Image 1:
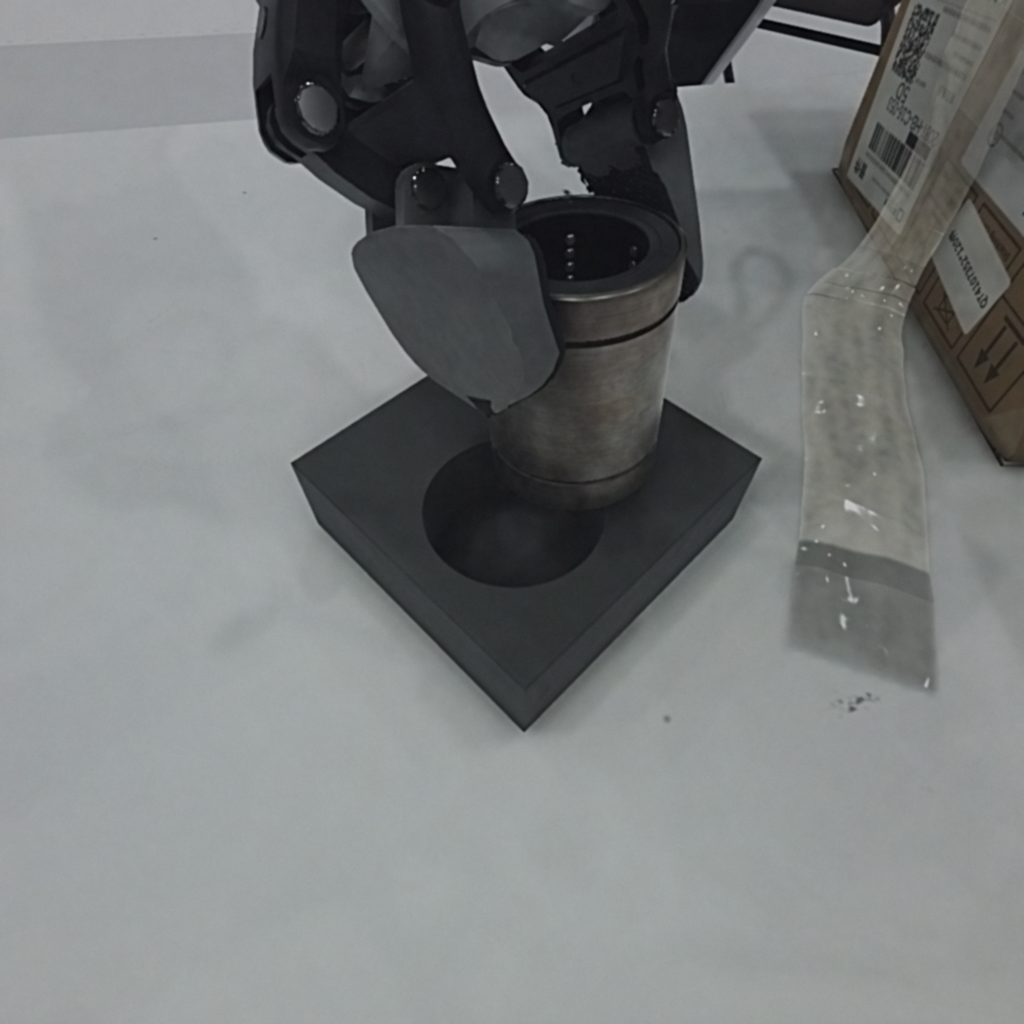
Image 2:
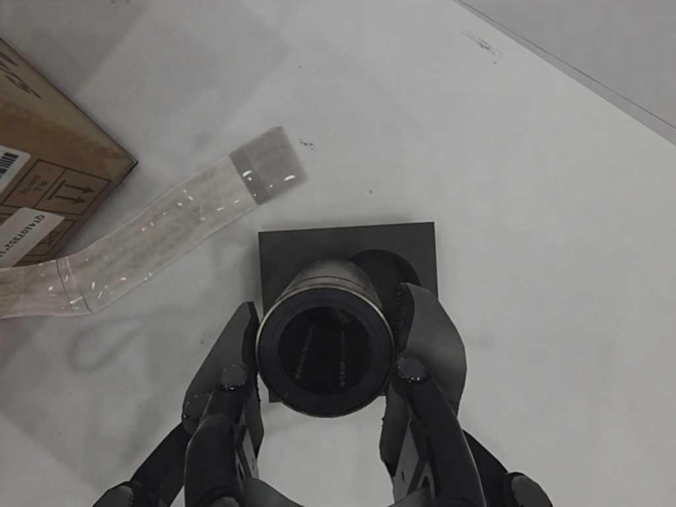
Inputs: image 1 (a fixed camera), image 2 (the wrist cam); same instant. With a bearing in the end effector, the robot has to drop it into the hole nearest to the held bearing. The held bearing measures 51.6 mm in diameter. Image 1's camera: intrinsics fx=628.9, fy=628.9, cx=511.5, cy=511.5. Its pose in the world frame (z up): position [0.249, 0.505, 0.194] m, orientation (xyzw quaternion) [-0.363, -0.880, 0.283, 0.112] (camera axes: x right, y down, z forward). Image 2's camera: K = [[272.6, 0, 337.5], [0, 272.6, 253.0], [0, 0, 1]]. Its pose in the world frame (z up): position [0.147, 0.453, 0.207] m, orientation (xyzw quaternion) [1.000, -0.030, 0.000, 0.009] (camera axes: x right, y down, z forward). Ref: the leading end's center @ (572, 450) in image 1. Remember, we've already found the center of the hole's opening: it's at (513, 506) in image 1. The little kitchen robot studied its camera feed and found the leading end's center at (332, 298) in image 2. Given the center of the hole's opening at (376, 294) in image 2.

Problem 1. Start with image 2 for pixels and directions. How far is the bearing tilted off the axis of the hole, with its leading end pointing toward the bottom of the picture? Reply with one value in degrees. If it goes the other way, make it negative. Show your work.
Leading end at (332, 298)
50 mm back along its center line: (327, 331)
If it were straight, that would be at (330, 320)
The difference has a component of 11.5 px toward the bottom of the picture
At about 2.3 px/mm, that's 11.5 / 2.3 = 5.0 mm
Its rear end leans asin(5.0 / 50) = 6° that way, so its leading end points toward the top of the picture
=> -6
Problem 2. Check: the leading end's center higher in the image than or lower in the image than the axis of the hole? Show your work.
Leading end at (332, 298), hole at (376, 294)
Gap along the axis ≈ 3.5 mm
Pushed straight in, it lands at (332, 297)
Its miss has a component of 3.4 px toward the bottom of the picture
Scale that way ≈ 1.59 px/mm
Offset = 3.4 / 1.59 = 2.1 mm
=> lower
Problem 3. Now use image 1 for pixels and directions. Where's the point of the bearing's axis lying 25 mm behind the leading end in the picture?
(573, 389)
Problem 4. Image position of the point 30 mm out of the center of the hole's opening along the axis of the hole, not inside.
(513, 441)
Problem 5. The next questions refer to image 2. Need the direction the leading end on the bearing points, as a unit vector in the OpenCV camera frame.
[0.02, -0.12, 0.99]
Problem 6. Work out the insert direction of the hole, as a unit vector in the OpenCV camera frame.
[0.00, -0.02, 1.00]
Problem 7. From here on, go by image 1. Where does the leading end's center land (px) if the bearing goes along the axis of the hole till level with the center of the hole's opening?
(571, 458)
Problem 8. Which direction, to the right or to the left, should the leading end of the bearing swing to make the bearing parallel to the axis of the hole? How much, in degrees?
3° left
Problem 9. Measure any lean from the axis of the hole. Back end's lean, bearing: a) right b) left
b
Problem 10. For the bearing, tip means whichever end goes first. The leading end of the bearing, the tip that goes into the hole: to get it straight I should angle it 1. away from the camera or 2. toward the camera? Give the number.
1
